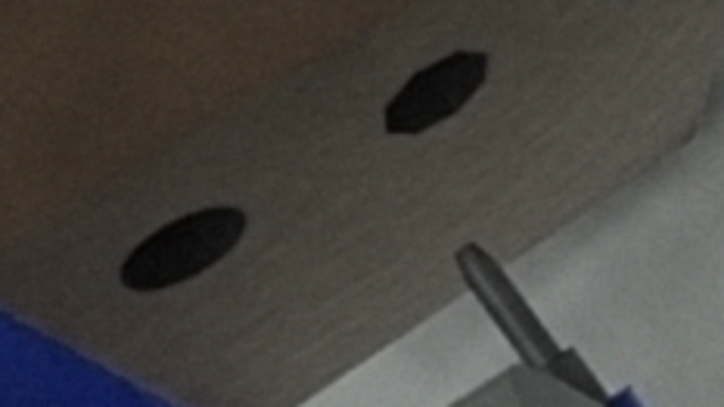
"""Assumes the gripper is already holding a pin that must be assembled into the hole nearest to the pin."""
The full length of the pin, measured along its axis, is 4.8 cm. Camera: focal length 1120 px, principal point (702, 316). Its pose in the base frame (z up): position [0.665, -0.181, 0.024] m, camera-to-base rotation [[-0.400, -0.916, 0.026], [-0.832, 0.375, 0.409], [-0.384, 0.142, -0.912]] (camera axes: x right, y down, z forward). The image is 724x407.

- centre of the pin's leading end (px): (463, 248)
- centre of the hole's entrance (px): (437, 93)
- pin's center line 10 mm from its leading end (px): (519, 324)
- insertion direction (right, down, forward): [-0.61, -0.78, 0.14]
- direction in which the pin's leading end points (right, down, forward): [-0.59, -0.81, -0.03]
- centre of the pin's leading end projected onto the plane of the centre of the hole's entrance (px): (385, 145)

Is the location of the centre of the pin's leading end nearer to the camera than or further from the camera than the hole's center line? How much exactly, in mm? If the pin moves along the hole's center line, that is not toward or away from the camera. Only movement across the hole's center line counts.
2.9 mm further

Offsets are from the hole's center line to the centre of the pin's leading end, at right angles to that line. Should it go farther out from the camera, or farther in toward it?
Farther in toward the camera, 2.9 mm.

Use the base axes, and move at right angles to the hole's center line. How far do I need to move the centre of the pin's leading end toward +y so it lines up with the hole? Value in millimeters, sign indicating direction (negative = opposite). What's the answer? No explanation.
-7.8

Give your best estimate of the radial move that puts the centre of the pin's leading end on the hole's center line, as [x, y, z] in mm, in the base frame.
[2.2, -7.8, -1.1]

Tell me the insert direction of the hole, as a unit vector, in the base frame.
[0.96, 0.27, 0.00]

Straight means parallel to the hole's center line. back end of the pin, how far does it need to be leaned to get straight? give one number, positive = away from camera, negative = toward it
-10°

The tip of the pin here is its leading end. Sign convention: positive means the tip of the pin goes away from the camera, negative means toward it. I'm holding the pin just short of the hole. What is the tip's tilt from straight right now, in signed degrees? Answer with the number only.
-10
